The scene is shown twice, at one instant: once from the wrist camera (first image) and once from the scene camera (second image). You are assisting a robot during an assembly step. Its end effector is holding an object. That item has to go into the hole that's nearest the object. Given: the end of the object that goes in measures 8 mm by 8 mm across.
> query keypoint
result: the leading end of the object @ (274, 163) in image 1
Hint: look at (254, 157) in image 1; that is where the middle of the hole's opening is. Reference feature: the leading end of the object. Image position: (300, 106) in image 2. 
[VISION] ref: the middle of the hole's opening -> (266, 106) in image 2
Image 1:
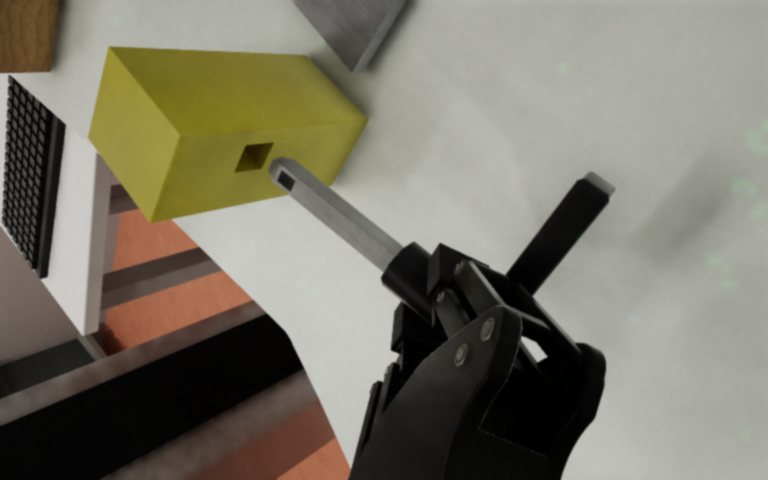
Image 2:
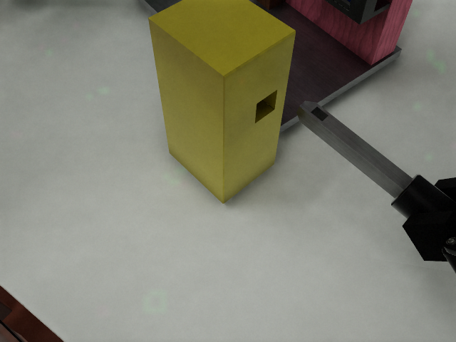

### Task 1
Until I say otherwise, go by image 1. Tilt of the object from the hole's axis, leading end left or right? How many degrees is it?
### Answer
9° left
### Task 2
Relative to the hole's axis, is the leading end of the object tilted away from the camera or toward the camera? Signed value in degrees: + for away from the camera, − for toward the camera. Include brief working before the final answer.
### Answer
If it were straight, the object would be seen about 59° from end-on
It's seen about 63° from end-on
Its rear end leans 63 - 59 = 4° away from the camera, so its leading end points toward the camera
Final answer: -4
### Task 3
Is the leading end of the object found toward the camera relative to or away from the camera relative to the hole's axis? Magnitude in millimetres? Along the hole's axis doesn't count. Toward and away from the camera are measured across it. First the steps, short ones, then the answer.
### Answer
Image 1: leading end at (274, 163), hole at (254, 157)
Image 2: leading end at (300, 106), hole at (266, 106)
Let g be the gap along the axis, d the offset away from image 1's camera, and s the offset to the right in image 1
s ≈ 4.3 mm
In image 1 it looks 6.1 mm out along the axis: 0.84 g + 0.54 d - 0.01 s = 6.1
In image 2 it looks -9.6 mm across the axis (down is positive): 0.97 d - 0.23 s = -9.6
Solving: g = 13.0 mm, d = -8.9 mm
Final answer: 8.9 mm toward
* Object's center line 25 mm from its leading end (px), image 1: (326, 204)
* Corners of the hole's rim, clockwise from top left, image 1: (245, 145), (274, 142), (261, 168), (233, 173)
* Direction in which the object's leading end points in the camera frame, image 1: [-0.76, -0.61, 0.24]
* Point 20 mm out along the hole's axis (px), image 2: (297, 131)
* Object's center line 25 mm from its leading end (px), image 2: (344, 141)
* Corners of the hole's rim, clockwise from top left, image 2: (256, 103), (277, 89), (274, 109), (254, 123)
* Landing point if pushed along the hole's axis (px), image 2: (280, 91)
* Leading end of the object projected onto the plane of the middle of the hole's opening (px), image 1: (254, 139)
